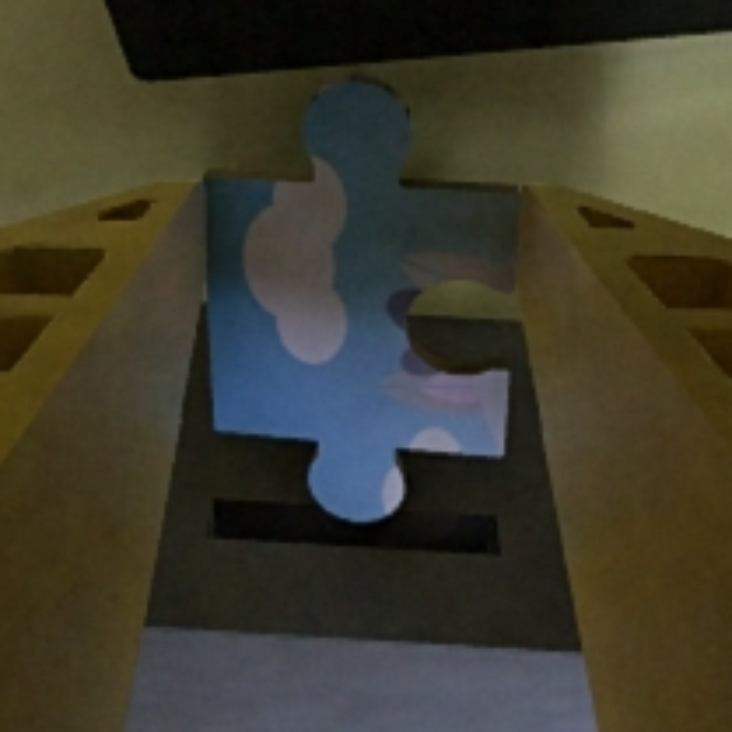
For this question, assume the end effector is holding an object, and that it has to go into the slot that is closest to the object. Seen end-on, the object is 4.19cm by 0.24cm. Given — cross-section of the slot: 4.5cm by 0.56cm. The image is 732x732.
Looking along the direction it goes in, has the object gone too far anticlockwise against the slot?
No
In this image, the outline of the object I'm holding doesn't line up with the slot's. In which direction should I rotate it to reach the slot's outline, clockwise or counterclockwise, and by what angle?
Counterclockwise, 5°.
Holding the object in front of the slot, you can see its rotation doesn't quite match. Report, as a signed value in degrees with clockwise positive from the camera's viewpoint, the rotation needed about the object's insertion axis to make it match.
-5 degrees
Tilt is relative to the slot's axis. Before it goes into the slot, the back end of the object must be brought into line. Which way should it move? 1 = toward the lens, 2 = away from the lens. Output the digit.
1
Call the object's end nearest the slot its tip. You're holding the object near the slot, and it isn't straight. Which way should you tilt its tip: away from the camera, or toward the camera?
away
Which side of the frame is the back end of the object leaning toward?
Left
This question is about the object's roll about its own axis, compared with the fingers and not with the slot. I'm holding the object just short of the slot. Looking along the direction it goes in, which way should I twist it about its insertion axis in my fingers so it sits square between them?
Counterclockwise
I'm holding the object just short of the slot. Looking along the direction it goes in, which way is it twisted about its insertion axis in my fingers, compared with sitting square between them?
Clockwise
